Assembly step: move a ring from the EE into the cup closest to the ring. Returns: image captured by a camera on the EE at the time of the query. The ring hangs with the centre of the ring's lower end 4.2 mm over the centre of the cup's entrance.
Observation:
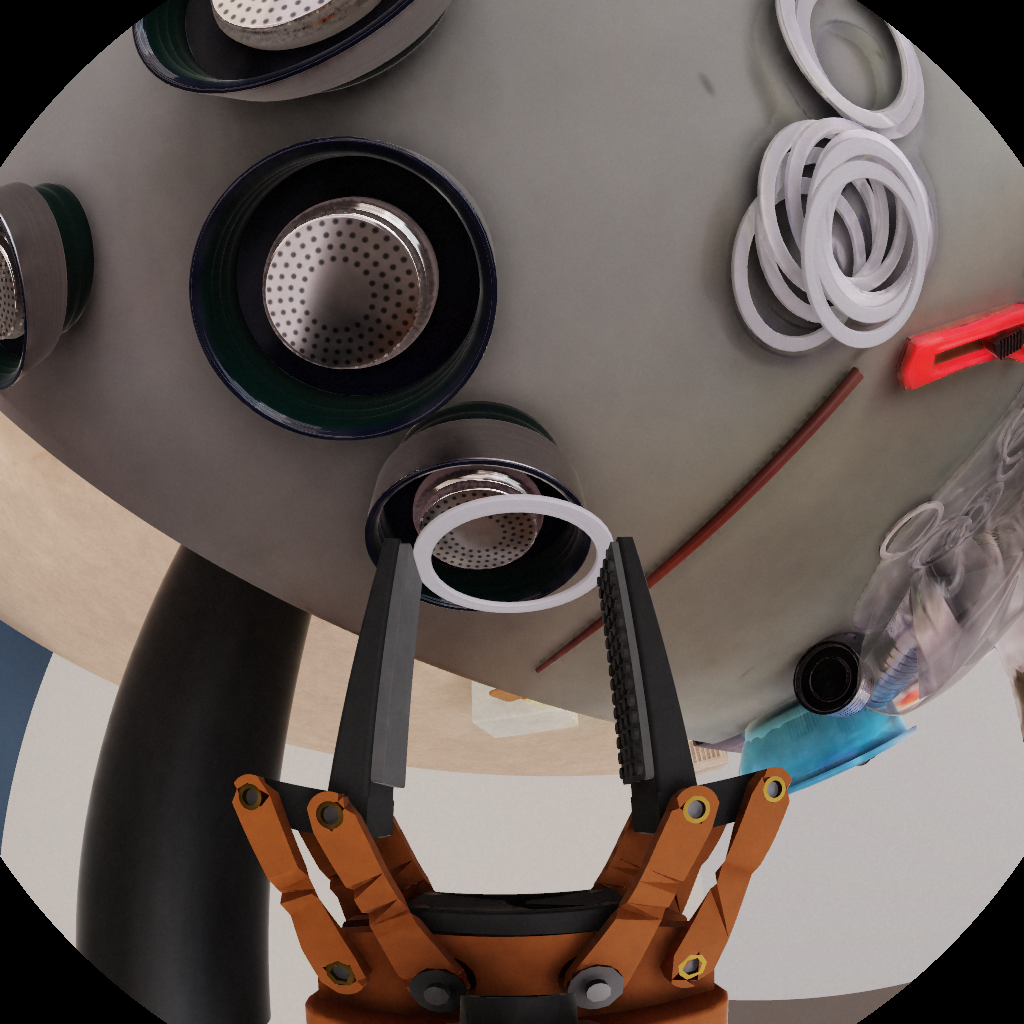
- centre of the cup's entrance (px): [477, 551]
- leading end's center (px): [514, 561]
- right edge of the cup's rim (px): [585, 546]
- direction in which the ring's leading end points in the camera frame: [-0.03, -0.76, 0.65]
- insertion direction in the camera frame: [-0.05, -0.70, 0.71]
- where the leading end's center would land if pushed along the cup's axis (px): [513, 550]
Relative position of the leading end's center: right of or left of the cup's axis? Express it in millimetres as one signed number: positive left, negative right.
-10.5
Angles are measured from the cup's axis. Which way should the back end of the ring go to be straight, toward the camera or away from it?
Toward the camera, by 4.8°.
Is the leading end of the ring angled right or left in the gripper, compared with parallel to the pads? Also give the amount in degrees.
Hard to tell from this view: probably between 16.0 deg left and 19.0 deg right. A closer look or another angle would help.
